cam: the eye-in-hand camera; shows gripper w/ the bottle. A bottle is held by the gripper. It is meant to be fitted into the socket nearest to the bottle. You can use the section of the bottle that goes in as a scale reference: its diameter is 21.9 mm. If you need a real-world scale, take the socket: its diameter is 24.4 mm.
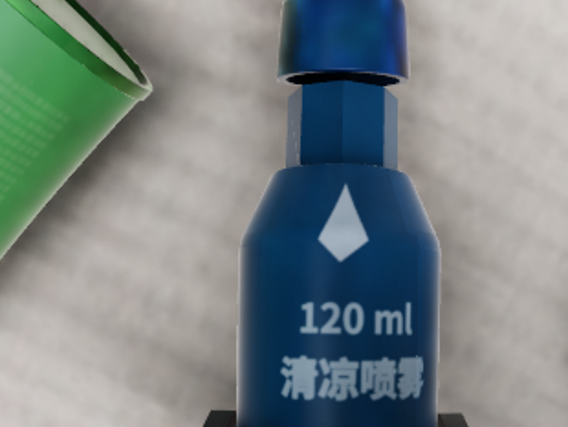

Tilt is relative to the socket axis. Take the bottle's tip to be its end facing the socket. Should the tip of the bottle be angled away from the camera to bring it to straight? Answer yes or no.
no
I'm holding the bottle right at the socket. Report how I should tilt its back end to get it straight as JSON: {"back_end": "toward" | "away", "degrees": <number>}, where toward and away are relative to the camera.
{"back_end": "away", "degrees": 11}
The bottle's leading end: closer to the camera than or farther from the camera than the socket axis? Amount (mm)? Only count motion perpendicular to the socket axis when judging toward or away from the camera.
Unclear from this view: somewhere between 11.0 mm closer and 2.0 mm farther. I'd look again from closer, or from another side.
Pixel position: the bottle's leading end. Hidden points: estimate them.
[343, 97]
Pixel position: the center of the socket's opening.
[342, 80]
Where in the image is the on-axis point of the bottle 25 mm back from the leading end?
[340, 211]
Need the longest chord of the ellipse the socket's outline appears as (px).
113
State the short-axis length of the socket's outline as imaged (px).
15
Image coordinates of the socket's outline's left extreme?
[285, 80]
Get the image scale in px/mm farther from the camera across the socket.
0.6
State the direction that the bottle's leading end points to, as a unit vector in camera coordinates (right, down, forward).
[0.02, -1.00, -0.01]
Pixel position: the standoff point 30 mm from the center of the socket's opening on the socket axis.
[340, 216]
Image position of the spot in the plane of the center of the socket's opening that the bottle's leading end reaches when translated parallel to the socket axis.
[343, 79]
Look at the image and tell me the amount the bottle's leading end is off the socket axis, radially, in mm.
1.7
